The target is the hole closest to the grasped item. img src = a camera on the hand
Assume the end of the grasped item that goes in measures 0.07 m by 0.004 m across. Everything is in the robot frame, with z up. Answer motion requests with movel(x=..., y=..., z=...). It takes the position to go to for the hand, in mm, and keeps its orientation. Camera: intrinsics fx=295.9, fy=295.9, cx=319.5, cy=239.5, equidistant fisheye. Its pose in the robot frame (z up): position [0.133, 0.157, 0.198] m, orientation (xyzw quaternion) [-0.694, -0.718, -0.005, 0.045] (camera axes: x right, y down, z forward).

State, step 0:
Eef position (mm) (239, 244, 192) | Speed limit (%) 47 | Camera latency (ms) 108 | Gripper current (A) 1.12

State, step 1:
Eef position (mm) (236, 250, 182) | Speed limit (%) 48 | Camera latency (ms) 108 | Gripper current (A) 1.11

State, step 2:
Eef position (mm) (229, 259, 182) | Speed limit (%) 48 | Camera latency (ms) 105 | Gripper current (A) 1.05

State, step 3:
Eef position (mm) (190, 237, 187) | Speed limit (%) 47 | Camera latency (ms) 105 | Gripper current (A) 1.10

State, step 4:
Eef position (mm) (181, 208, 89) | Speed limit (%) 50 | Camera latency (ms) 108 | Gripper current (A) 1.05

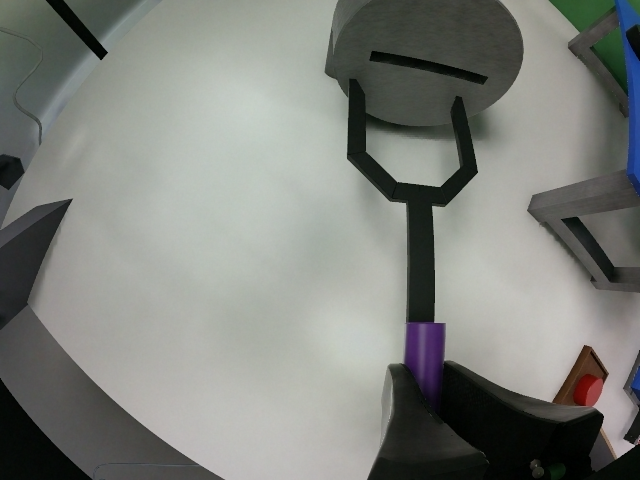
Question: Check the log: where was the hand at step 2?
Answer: (229, 259, 182)

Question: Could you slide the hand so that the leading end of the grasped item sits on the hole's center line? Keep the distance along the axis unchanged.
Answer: movel(x=177, y=219, z=106)
